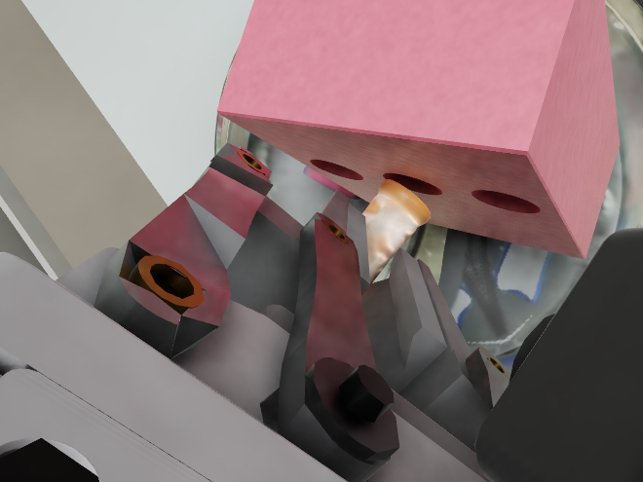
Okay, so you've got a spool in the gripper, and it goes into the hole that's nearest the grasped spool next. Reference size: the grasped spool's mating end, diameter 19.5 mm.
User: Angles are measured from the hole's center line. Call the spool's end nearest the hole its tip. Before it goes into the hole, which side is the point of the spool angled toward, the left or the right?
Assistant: It's angled toward the right.
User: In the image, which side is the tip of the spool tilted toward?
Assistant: Right
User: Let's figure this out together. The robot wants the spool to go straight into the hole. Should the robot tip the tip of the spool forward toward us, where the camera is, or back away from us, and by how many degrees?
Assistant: Forward toward us, 4 degrees.
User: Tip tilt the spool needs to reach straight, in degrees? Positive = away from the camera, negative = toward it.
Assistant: -4°
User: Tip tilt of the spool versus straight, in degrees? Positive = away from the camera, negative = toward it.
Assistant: +4°
